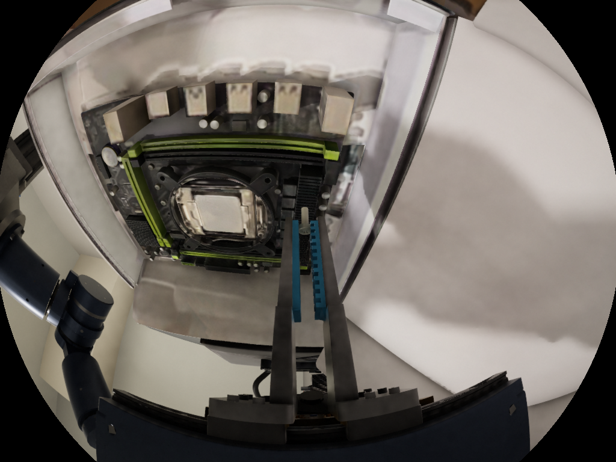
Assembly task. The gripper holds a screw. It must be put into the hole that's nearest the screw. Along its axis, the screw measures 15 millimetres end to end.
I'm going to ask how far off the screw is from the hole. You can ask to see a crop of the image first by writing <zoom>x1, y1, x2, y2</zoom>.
<zoom>220, 150, 330, 260</zoom>
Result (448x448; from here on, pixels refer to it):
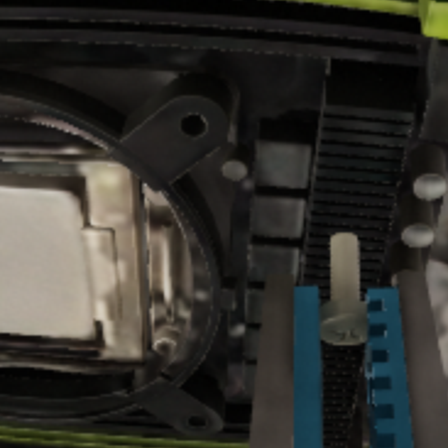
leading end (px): (344, 237)
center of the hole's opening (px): (193, 126)
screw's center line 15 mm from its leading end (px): (346, 333)
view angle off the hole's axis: 35 degrees
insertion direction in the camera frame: [-0.02, -0.74, 0.67]
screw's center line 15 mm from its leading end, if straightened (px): (345, 316)
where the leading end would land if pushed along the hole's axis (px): (342, 137)
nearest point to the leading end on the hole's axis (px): (173, 225)

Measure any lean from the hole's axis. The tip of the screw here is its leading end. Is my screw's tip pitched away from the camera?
No.

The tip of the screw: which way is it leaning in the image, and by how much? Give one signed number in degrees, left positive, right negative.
2°

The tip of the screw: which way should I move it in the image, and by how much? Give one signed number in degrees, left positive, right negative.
-2°
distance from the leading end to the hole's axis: 23.8 mm
